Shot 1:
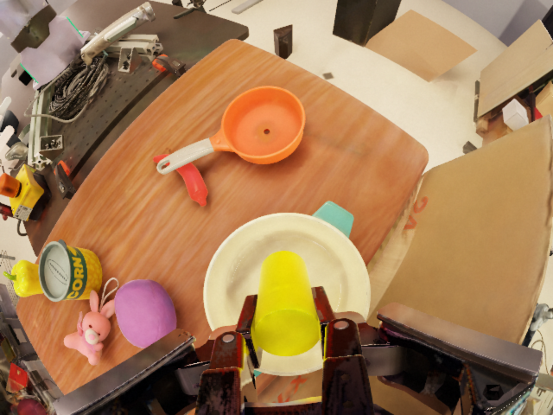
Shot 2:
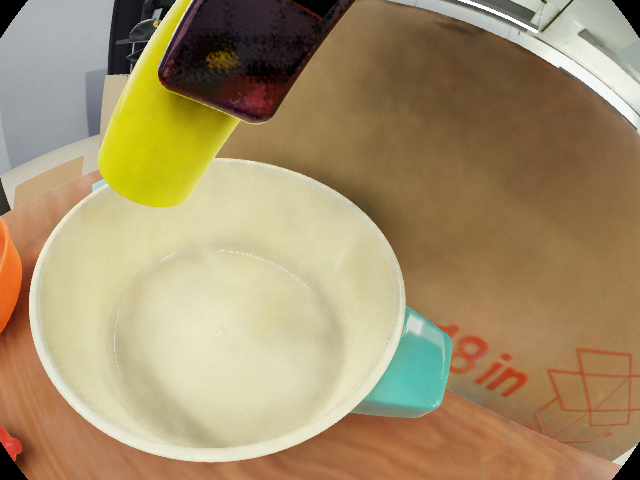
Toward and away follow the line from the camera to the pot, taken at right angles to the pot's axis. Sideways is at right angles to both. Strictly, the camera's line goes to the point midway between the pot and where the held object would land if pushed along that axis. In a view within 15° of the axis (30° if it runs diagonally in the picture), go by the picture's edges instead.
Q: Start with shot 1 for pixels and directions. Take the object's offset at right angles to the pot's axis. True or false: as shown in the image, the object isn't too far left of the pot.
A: False
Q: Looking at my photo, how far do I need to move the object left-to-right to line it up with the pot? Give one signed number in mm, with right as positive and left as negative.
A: +2.4 mm
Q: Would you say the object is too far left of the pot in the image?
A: Yes
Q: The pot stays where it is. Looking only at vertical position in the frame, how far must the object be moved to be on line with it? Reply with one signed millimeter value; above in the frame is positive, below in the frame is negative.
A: -18.4 mm
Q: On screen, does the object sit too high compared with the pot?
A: Yes
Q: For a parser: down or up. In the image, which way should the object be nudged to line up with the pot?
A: down
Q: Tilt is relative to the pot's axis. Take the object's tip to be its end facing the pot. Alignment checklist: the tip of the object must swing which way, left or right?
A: right
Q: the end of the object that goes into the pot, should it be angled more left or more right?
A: right
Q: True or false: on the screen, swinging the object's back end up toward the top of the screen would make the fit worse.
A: False
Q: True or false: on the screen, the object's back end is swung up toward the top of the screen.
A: False
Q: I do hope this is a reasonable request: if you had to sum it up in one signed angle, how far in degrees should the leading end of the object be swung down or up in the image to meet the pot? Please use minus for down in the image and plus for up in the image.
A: -29.1°
